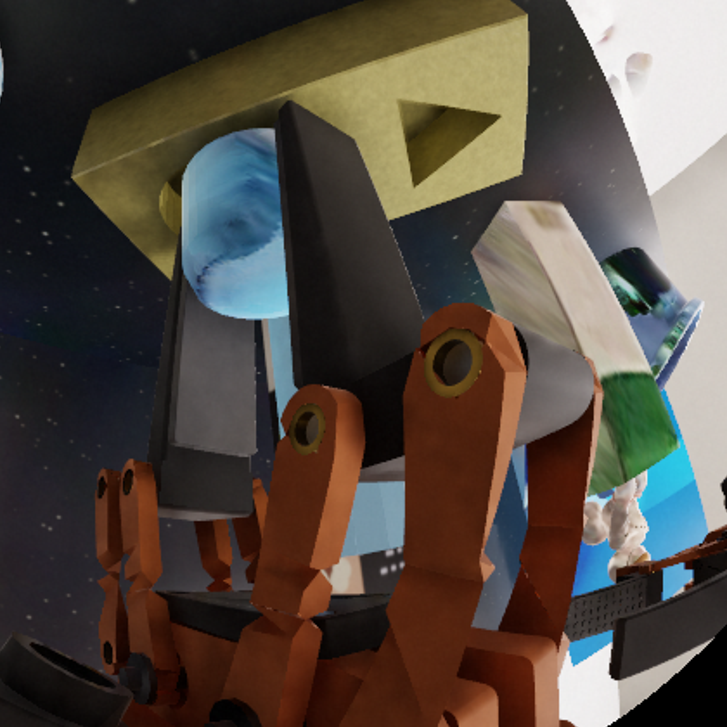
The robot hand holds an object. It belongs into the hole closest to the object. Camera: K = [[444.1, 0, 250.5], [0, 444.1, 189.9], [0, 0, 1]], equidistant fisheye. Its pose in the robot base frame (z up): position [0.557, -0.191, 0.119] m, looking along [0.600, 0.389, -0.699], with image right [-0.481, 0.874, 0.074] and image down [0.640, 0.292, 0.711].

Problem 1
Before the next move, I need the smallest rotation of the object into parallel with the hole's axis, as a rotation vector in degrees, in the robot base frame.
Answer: [2, 0, 0]

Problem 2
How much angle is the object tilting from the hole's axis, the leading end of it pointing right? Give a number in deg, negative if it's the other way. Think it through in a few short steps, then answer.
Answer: Leading end at (255, 186)
30 mm back along its center line: (269, 284)
If it were straight, that would be at (267, 282)
The difference has a component of 2.8 px right
At about 4.56 px/mm, that's 2.8 / 4.56 = 0.6 mm
Its back end leans asin(0.6 / 30) = 1° that way, so its leading end points left
Answer: -1

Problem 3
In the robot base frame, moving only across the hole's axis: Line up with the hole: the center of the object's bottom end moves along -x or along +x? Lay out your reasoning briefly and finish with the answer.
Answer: Move right ≈ -7.5 mm, along [-0.52, 0.85, 0.00]
Move farther from the camera ≈ 11.5 mm, along [0.85, 0.52, 0.00]
x: -7.5 × -0.52 + 11.5 × 0.85 = 13.7 mm
Answer: +x

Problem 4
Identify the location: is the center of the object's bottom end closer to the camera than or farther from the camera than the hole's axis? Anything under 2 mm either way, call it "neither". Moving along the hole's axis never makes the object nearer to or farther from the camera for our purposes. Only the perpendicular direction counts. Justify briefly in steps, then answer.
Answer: Leading end at (255, 186), hole at (230, 206)
Gap along the axis ≈ 4.0 mm
Pushed straight in, it lands at (254, 175)
Its miss has a component of 28.9 px closer to the camera
Scale that way ≈ 2.51 px/mm
Offset = 28.9 / 2.51 = 11.5 mm
Answer: Closer

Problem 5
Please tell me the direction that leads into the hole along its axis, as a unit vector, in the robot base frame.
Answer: [0.00, 0.00, -1.00]

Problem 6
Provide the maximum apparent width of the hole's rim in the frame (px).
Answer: 140

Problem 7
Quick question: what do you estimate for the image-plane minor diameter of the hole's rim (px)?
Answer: 96

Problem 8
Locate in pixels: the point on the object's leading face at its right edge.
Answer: (327, 179)

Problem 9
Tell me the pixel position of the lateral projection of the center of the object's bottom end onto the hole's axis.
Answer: (230, 217)
